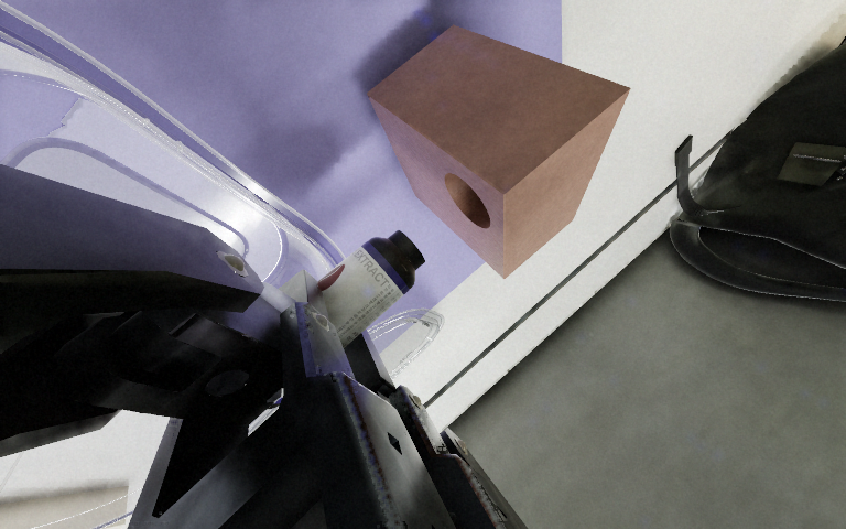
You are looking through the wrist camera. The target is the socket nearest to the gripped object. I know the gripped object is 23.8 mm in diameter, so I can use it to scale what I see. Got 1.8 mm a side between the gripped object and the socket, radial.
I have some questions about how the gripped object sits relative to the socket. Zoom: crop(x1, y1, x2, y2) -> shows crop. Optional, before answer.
crop(290, 120, 550, 380)
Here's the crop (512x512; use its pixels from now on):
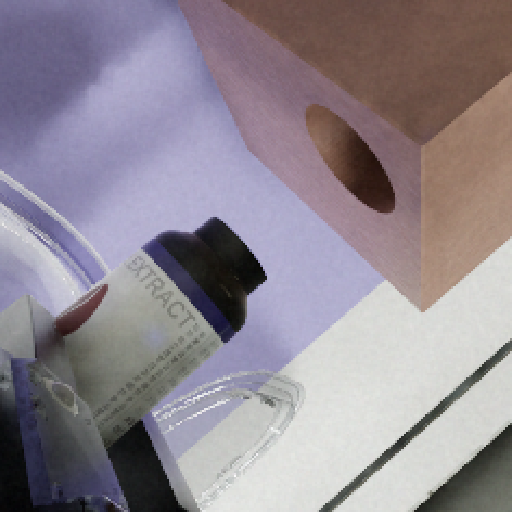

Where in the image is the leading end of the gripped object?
(238, 248)

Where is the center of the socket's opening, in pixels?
(348, 161)

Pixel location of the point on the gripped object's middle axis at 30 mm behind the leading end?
(115, 353)

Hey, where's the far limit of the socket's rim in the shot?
(333, 173)

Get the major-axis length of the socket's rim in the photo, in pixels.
134 px

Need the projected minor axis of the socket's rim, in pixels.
45 px

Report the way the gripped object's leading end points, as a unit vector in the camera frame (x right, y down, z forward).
[0.74, -0.65, 0.17]

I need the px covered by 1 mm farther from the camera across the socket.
1.6

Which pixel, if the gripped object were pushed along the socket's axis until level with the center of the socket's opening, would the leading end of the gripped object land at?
(353, 153)

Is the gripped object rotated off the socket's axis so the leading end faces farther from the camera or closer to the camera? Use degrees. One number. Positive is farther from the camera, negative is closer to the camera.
7

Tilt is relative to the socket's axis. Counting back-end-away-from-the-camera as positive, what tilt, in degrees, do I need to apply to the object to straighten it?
7 degrees

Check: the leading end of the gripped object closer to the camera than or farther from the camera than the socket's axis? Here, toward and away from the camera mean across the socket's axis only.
closer

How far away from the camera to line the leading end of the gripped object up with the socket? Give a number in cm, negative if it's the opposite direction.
0.52
